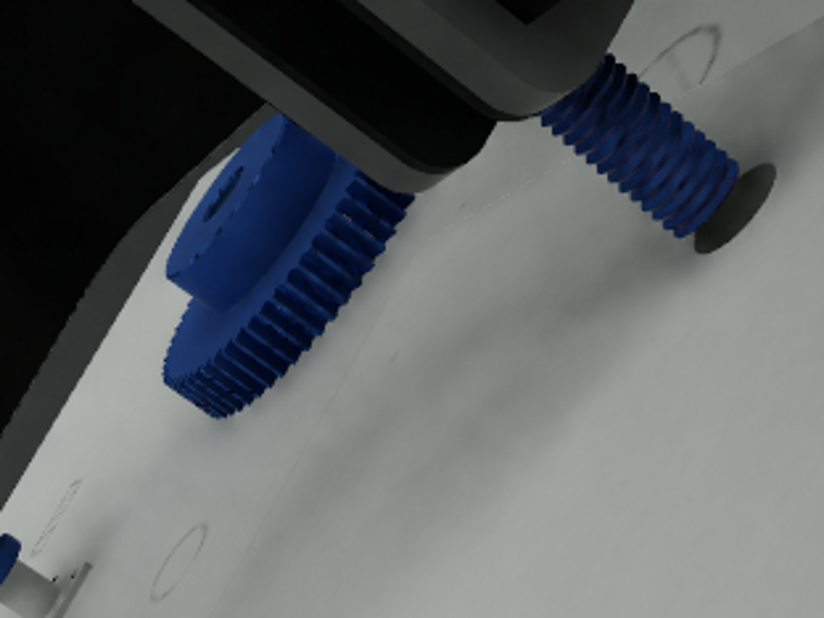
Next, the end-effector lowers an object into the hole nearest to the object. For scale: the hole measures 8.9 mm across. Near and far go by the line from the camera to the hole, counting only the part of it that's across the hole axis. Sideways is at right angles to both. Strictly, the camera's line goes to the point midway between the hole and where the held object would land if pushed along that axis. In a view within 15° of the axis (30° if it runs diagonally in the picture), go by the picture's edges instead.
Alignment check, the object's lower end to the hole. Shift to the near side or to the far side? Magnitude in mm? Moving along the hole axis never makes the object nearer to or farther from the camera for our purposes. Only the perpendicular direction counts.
2.0 mm to the near side

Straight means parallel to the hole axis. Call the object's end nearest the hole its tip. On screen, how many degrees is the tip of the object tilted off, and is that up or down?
2°, down

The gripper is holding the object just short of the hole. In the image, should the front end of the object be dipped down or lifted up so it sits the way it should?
up

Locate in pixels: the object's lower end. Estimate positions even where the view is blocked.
(706, 200)

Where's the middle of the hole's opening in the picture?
(733, 208)

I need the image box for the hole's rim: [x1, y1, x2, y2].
[694, 163, 774, 252]

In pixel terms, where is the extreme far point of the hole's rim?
(718, 196)

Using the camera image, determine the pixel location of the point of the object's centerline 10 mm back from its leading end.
(619, 126)

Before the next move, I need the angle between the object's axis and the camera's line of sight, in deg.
72

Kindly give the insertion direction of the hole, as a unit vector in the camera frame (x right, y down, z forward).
[0.81, 0.54, 0.23]

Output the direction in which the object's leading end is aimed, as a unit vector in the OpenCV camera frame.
[0.79, 0.58, 0.21]

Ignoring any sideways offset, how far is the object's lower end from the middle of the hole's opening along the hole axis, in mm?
1.5 mm

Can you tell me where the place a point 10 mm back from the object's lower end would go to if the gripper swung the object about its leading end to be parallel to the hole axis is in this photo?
(618, 130)
